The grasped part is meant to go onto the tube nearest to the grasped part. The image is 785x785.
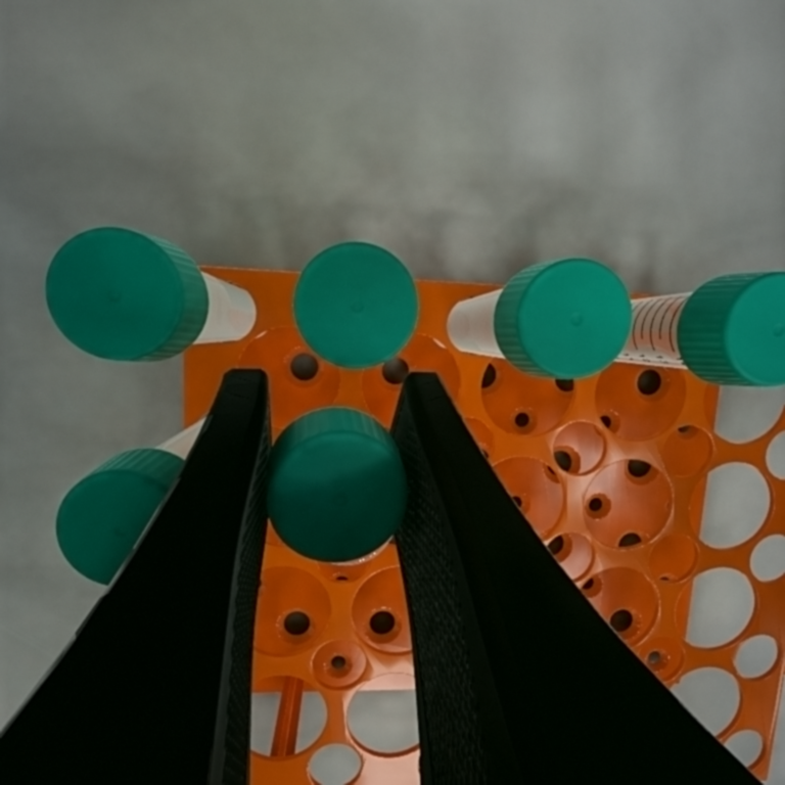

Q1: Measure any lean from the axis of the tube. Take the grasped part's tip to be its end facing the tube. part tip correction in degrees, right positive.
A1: 5
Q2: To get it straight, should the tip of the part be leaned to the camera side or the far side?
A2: Lean it 4° to the far side.
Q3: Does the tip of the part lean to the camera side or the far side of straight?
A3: It leans to the camera side, by 4°.
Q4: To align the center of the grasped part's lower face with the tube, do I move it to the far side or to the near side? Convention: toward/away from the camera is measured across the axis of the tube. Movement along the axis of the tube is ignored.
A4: far side
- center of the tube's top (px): (347, 518)
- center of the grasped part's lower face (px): (334, 470)
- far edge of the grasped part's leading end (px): (331, 531)
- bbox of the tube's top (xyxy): [297, 471, 395, 565]
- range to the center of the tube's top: 8.1 cm
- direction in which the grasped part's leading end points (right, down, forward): [-0.18, -0.20, 0.96]
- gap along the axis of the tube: 2 mm
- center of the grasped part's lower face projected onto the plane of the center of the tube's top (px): (335, 467)
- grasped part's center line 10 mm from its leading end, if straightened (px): (332, 491)
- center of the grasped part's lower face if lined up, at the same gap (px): (347, 522)
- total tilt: 7°
